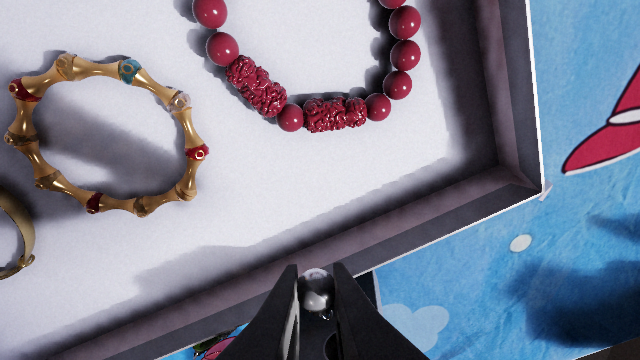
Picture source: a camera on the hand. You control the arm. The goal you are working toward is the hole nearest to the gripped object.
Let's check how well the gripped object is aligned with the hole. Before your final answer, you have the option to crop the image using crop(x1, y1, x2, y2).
crop(280, 220, 420, 360)
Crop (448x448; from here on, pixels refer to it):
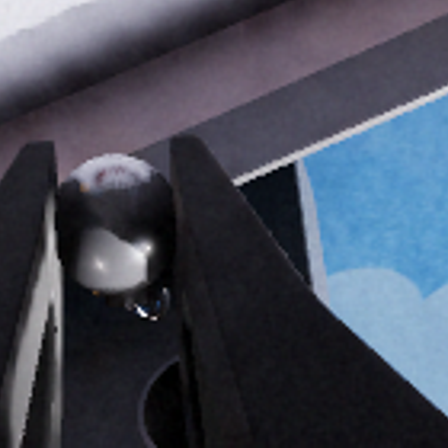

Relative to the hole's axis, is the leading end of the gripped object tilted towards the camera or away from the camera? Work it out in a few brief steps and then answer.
Leading end at (154, 318)
20 mm back along its center line: (105, 198)
If it were straight, that would be at (99, 189)
The difference has a component of 10.0 px towards the camera
At about 6.97 px/mm, that's 10.0 / 6.97 = 1.4 mm
Its rear end leans asin(1.4 / 20) = 4° that way, so its leading end points away from the camera
Answer: Away

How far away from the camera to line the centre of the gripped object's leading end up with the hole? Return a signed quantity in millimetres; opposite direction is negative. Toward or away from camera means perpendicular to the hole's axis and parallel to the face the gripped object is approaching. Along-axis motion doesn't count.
9.7
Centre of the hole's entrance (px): (196, 404)
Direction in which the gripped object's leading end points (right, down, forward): [0.26, 0.82, 0.51]

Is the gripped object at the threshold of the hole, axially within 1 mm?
No
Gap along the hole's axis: 28.8 mm
